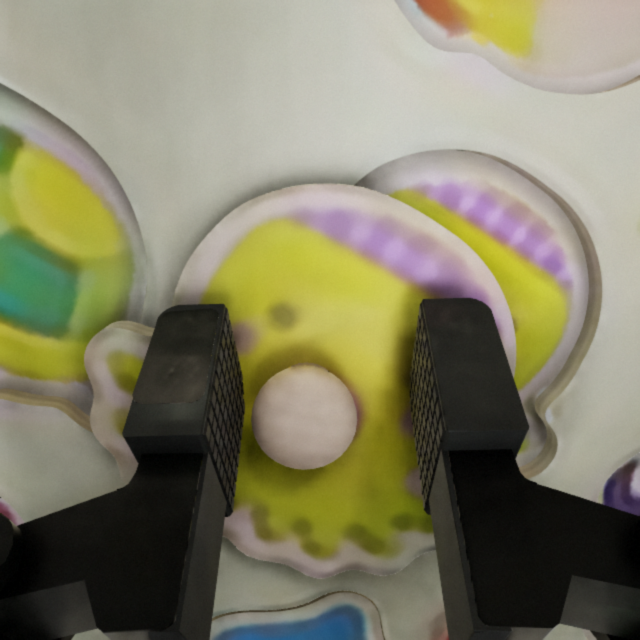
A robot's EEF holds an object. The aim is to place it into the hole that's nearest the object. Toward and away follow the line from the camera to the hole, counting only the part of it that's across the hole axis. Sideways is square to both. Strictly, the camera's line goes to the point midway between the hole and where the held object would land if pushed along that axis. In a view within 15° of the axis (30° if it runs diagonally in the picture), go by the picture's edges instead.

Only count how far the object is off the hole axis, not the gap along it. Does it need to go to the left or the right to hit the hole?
right
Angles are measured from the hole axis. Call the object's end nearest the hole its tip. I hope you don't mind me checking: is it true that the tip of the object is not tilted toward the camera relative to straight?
Yes
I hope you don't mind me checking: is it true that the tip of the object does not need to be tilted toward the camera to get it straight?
No
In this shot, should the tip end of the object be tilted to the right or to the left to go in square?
It should be tilted to the left.
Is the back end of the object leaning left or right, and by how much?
Left, 6°
